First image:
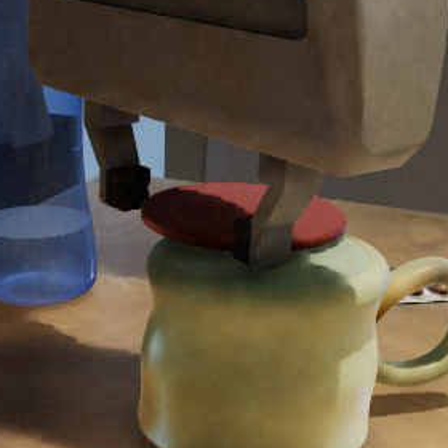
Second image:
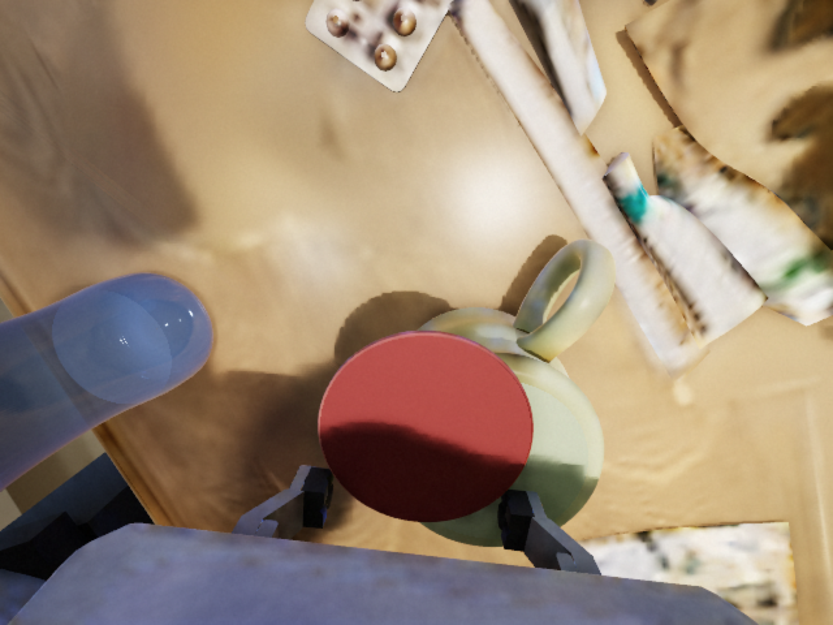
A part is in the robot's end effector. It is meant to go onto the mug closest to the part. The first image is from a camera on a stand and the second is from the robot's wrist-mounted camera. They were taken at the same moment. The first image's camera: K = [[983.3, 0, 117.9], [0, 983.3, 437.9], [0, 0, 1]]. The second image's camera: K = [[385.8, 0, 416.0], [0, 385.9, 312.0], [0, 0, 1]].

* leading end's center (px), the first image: [242, 219]
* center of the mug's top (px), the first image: [267, 251]
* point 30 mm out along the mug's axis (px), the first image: [273, 178]
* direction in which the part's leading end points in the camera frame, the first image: [-0.02, 0.87, 0.50]
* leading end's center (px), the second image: [424, 430]
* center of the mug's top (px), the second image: [492, 464]
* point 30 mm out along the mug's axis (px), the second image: [504, 517]
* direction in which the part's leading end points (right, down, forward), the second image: [0.03, -0.27, 0.96]
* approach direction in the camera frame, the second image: [0.05, -0.27, 0.96]
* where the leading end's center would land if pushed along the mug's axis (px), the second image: [425, 425]
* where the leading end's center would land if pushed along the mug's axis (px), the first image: [241, 226]

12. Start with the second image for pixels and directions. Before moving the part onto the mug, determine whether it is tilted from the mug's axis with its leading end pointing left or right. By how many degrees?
left, 1.2°

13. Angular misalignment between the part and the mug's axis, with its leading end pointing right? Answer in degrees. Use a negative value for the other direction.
-1.2

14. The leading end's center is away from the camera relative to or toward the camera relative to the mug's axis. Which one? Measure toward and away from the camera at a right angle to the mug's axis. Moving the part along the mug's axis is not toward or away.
toward

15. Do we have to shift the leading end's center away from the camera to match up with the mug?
yes

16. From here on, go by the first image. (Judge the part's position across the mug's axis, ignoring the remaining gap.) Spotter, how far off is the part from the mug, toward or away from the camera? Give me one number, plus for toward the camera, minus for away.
-33.3 mm

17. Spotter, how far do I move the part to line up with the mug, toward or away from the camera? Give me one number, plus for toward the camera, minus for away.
+33.3 mm
